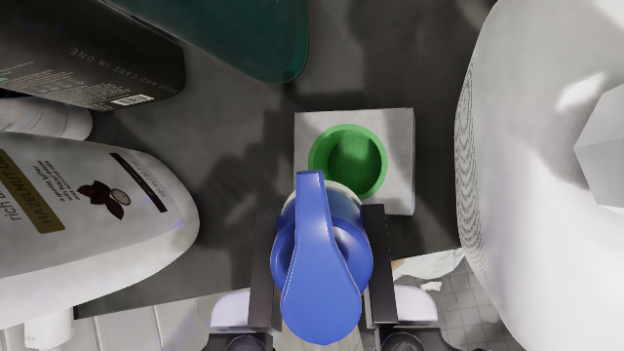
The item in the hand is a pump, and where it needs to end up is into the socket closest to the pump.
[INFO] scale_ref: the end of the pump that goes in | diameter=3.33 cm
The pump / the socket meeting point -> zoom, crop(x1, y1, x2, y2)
crop(130, 40, 410, 320)
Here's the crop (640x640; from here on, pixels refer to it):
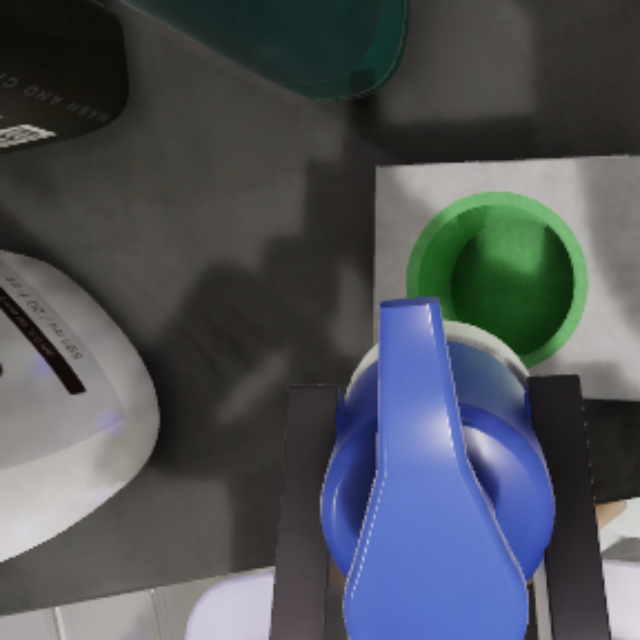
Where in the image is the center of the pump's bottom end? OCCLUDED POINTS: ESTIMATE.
[442, 409]
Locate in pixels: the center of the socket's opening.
[494, 282]
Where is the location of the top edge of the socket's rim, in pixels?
[494, 203]
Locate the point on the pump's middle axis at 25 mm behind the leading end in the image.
[441, 470]
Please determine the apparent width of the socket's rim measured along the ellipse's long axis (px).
157 px
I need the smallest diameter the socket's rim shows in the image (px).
155 px
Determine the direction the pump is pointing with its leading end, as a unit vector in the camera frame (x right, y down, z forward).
[0.03, -0.24, 0.97]
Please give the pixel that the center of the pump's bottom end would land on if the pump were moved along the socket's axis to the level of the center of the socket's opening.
[489, 391]
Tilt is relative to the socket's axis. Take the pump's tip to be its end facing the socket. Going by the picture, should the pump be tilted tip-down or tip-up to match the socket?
tip-down
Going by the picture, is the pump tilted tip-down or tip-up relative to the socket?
tip-up
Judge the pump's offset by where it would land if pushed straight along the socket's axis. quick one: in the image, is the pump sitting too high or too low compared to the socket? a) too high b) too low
b
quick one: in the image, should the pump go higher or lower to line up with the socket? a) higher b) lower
a
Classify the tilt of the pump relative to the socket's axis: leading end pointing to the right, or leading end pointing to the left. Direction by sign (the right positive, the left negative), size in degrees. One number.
-14
